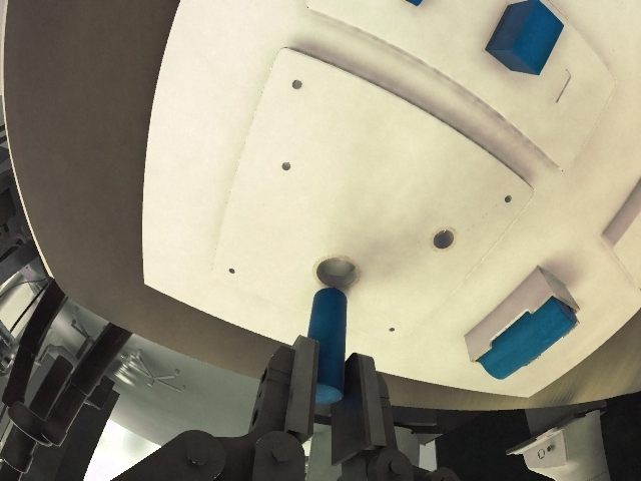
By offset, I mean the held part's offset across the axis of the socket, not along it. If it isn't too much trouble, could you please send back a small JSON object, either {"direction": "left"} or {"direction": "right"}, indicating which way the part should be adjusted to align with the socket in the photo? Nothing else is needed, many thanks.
{"direction": "right"}
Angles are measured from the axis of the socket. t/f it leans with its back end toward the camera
true
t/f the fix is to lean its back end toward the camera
false
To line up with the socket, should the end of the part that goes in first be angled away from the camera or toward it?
toward
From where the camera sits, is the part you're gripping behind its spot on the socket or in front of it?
Behind
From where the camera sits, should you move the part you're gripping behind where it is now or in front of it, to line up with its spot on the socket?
In front
